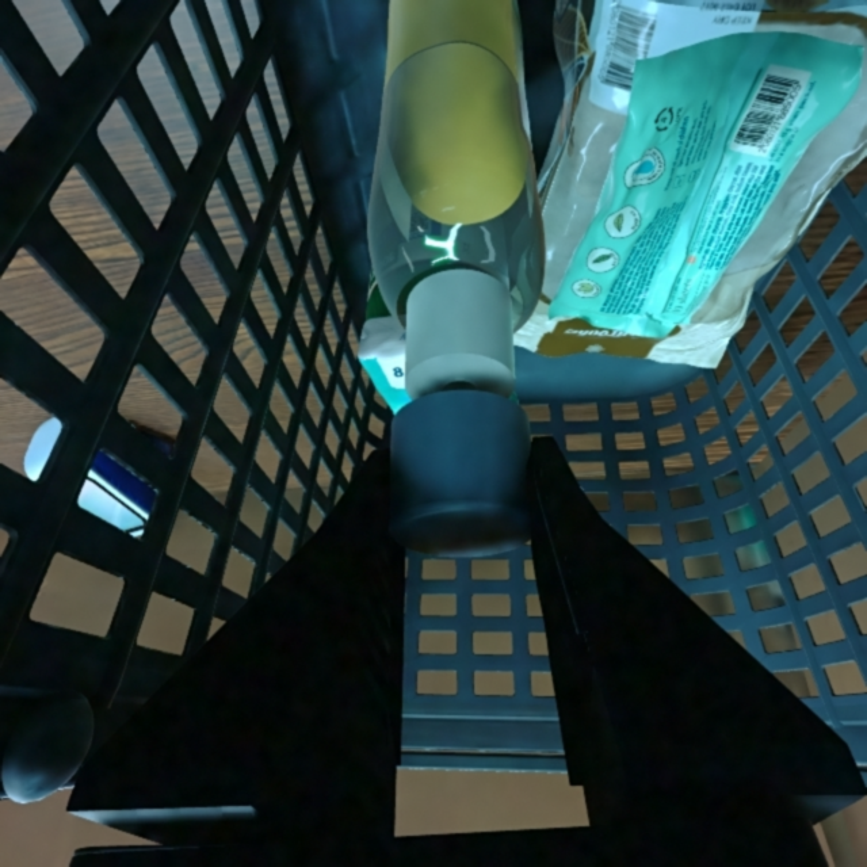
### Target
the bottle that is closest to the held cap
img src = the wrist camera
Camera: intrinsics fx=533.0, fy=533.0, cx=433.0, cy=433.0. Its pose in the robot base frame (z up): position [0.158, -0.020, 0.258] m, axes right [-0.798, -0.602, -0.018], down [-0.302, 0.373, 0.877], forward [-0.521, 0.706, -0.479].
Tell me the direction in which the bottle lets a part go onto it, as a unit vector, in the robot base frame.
[0.00, 0.00, -1.00]
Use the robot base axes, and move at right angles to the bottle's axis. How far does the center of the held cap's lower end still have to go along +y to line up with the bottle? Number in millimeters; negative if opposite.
-2.5
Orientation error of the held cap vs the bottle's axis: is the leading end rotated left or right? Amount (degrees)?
Left, 1°
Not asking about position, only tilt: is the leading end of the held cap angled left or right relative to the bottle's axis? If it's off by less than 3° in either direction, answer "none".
none
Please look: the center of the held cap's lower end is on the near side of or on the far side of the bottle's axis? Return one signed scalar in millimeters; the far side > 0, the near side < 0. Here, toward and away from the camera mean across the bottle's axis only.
3.2
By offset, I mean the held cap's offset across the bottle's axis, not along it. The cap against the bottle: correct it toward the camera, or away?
toward the camera
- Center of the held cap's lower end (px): (460, 428)
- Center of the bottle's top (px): (459, 390)
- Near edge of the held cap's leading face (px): (459, 389)
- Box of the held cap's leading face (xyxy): [391, 389, 529, 460]
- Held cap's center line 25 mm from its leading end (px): (462, 531)
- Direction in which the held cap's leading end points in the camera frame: [0.00, -0.87, 0.50]
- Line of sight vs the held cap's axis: 60°
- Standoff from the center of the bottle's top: 8.6 mm
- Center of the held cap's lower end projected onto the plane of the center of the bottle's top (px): (459, 397)
